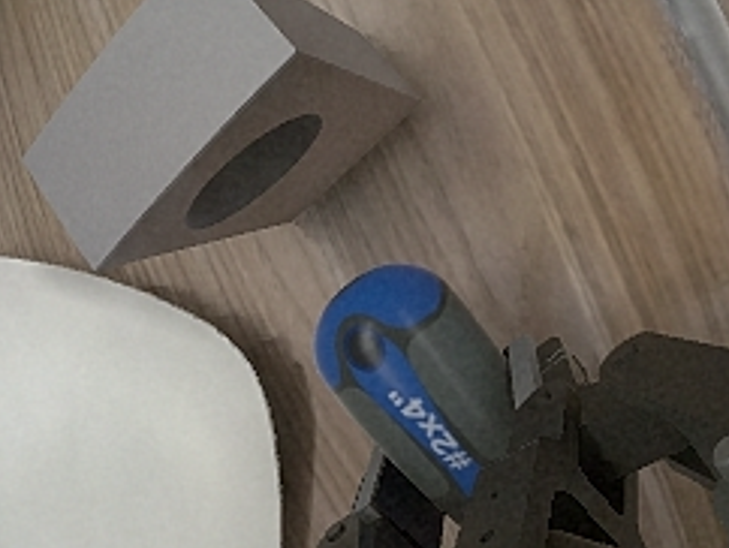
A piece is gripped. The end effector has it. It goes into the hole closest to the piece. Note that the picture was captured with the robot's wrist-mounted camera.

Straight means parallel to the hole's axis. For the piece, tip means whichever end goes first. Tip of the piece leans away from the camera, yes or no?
Yes

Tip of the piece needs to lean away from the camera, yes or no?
No

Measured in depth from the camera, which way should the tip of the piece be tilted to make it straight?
Toward the camera
